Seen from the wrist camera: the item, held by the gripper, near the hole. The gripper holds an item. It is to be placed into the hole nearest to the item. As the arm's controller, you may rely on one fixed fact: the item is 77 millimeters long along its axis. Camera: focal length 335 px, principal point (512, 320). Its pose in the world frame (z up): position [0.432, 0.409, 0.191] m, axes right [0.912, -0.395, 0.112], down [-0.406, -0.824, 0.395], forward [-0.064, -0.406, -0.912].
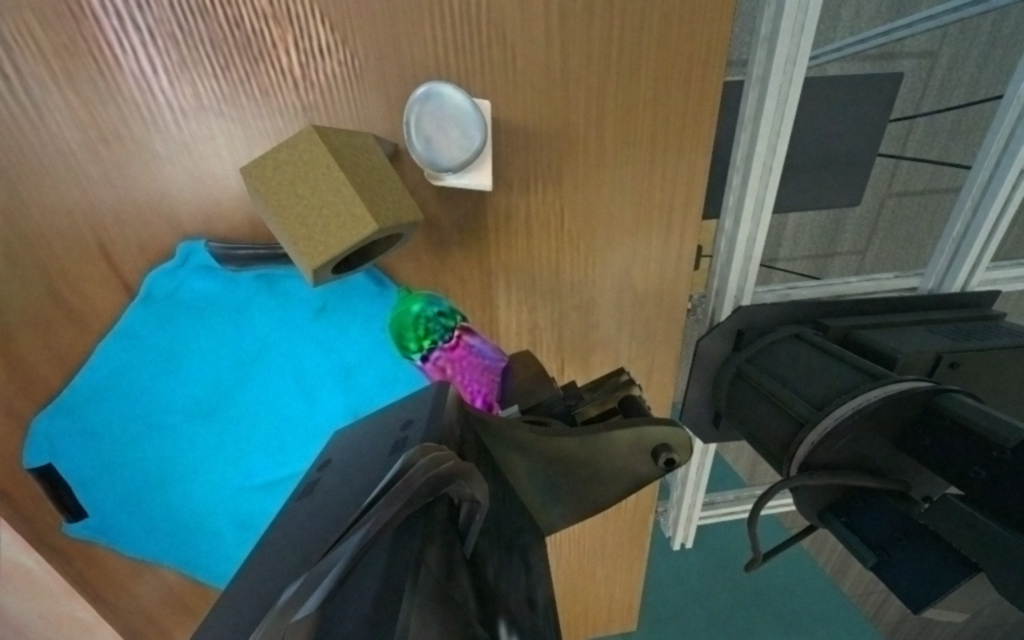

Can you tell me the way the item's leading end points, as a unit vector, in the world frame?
[-0.12, 0.96, -0.24]
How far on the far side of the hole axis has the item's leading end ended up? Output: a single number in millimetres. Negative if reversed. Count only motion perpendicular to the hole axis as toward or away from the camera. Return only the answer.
-5.2
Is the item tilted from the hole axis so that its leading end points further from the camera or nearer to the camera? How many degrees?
1° nearer
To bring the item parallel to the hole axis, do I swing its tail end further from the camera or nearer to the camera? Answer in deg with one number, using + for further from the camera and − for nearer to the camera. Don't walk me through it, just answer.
-1
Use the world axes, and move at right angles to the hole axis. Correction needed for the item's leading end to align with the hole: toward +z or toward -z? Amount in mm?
3.9 mm -z
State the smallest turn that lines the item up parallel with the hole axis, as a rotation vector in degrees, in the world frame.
[-1, 0, 0]
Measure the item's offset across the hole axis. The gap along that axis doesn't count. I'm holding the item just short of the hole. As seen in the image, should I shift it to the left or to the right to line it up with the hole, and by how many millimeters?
To the left, 2.5 mm
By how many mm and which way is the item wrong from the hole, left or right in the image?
2.5 mm right
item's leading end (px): (400, 287)
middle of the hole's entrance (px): (369, 253)
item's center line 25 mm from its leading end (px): (438, 344)
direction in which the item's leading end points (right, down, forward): [-0.52, -0.84, -0.16]
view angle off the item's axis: 85°
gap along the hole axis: 16.9 mm
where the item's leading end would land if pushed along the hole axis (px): (373, 247)
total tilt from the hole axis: 1°
